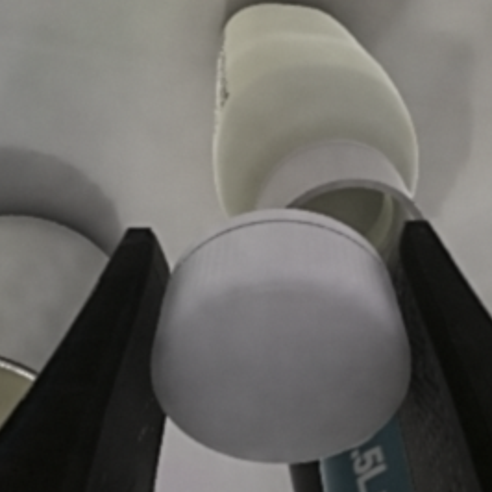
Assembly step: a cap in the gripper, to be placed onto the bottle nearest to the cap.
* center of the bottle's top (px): (346, 255)
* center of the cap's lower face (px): (279, 310)
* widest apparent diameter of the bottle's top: 169 px
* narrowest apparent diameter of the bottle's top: 139 px
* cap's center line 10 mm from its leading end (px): (280, 349)
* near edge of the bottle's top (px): (330, 180)
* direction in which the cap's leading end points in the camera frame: [-0.02, -0.54, 0.84]
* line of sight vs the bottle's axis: 35°
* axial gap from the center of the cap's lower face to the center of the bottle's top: 17 mm
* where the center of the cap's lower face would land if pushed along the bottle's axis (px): (272, 258)
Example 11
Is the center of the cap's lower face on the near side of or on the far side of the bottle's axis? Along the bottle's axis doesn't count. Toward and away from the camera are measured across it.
near side
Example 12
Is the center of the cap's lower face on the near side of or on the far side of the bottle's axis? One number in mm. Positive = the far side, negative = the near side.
-4
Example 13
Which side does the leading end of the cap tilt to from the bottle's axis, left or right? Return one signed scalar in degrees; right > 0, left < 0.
4
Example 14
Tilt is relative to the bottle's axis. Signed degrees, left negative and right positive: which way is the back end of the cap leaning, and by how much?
-4°
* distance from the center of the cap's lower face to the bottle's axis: 15 mm
